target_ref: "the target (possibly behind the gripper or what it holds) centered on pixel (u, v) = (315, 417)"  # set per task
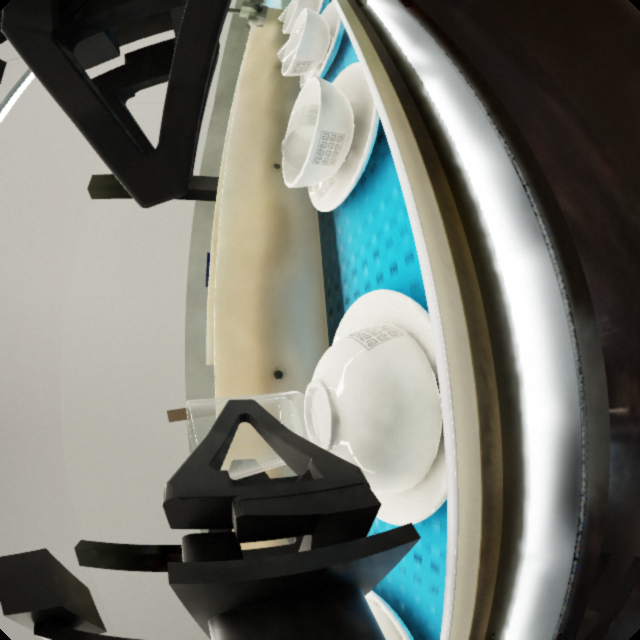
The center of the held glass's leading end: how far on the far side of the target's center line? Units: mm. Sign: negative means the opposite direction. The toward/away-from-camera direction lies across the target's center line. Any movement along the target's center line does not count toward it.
2

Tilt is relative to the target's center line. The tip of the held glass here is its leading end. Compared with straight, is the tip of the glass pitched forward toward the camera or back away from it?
The tip is pitched back away from the camera.

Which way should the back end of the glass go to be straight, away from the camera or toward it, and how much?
Away from the camera, 6.5 degrees.
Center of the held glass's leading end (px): [304, 422]
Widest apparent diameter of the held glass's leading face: 64 px
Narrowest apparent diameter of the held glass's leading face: 27 px
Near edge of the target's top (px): [330, 415]
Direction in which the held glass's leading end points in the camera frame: [0.86, -0.06, 0.50]
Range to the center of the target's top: 18.9 cm
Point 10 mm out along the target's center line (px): [300, 418]
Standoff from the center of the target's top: 7 mm
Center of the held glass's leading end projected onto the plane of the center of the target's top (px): [315, 421]
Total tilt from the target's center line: 9.4°
